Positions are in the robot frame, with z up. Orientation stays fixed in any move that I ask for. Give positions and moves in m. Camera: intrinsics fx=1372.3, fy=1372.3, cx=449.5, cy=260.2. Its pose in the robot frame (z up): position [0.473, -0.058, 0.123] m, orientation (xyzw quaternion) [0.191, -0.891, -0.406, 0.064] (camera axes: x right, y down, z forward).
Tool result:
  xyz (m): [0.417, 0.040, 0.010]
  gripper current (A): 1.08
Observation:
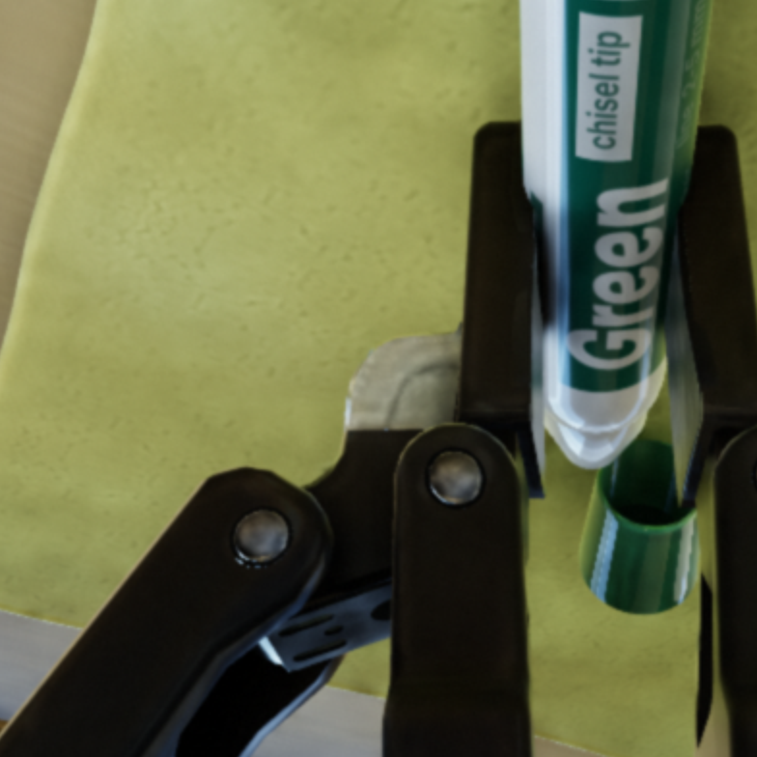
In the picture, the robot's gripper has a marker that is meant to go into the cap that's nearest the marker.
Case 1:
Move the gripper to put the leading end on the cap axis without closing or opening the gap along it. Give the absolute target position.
[0.408, 0.036, 0.008]
